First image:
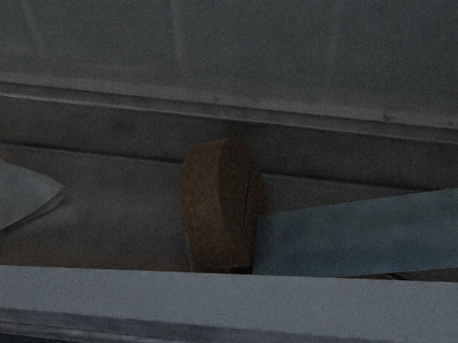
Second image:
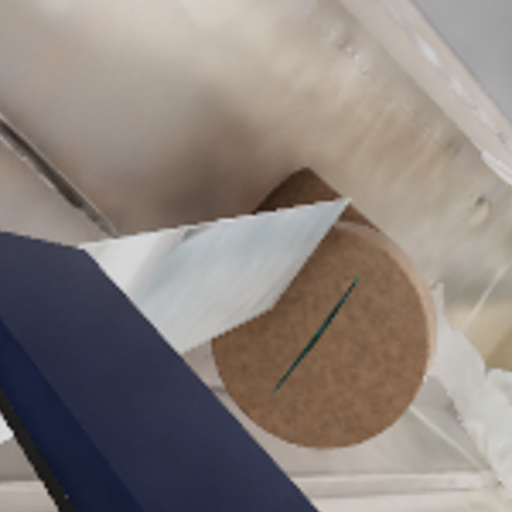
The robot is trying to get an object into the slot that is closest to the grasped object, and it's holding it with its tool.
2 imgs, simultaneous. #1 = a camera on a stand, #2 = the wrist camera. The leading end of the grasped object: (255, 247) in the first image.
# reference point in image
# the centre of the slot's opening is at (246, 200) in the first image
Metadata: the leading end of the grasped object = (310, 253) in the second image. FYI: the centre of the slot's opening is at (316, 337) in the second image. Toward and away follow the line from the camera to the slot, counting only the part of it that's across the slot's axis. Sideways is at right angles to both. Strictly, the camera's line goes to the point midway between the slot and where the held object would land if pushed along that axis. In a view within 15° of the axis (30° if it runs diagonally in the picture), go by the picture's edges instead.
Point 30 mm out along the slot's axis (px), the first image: (292, 192)
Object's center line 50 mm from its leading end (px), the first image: (334, 238)
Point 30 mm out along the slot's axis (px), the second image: (294, 355)
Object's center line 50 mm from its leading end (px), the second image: (267, 269)
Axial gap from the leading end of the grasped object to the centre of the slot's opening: 0 mm
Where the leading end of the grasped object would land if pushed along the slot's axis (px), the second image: (310, 253)
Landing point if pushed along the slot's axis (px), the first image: (254, 247)

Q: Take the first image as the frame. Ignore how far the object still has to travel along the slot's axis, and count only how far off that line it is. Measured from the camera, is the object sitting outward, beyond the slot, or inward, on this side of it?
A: Outward

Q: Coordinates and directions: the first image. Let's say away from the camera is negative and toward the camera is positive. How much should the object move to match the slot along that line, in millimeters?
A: +2 mm

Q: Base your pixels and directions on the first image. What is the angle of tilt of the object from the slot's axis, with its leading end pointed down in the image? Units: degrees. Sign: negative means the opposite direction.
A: -1

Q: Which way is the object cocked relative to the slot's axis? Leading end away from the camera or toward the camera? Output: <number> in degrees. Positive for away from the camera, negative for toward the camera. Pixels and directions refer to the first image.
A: -1

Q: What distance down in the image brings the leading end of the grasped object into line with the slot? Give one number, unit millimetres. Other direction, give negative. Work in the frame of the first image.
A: -30

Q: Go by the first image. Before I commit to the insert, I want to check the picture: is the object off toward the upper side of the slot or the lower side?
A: It's off toward the lower side in the picture.

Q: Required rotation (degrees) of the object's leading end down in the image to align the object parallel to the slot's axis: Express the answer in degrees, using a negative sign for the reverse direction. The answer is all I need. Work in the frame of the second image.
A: -1

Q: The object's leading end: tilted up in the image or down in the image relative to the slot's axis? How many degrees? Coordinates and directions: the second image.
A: Down, 1°
